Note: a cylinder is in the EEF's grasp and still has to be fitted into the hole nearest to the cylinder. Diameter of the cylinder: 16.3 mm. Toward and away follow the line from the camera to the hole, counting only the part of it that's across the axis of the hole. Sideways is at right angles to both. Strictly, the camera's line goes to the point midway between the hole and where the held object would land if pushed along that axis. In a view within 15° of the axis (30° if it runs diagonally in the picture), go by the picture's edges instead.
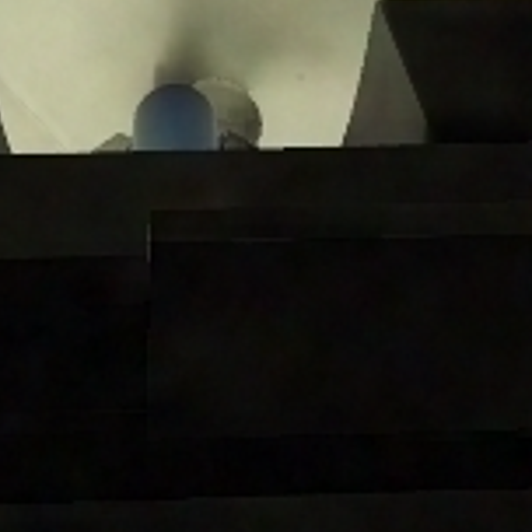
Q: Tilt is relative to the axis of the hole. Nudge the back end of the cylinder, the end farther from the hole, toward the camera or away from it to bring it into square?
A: Away from it
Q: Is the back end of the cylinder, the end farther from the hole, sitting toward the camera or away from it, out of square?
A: Toward the camera
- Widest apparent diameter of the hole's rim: 88 px
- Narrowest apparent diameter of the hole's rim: 76 px
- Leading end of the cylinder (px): (174, 124)
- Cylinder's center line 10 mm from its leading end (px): (175, 148)
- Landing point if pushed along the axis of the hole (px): (179, 114)
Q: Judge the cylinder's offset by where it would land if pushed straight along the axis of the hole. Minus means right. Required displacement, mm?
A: -7.6 mm
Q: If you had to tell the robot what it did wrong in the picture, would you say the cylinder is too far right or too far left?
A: I'd say it's too far left.
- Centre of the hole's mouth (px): (219, 119)
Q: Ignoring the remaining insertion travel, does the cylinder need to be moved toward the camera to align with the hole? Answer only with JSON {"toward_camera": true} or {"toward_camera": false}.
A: {"toward_camera": true}
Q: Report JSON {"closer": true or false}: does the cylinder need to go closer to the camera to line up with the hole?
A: {"closer": true}
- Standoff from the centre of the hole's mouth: 3.6 mm
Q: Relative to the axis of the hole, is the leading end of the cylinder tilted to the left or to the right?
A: Left
